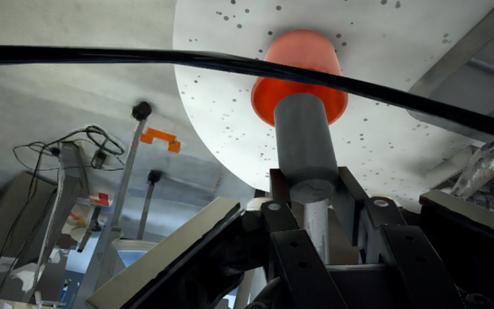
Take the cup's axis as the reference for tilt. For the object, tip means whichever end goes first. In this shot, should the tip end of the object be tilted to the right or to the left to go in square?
It should be tilted to the right.
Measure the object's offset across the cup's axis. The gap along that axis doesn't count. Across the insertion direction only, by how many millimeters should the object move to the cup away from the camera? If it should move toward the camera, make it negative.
+8 mm
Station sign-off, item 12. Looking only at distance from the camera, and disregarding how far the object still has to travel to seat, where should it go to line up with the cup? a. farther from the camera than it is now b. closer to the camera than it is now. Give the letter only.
a
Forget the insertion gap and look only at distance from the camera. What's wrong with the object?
Too close to the camera.
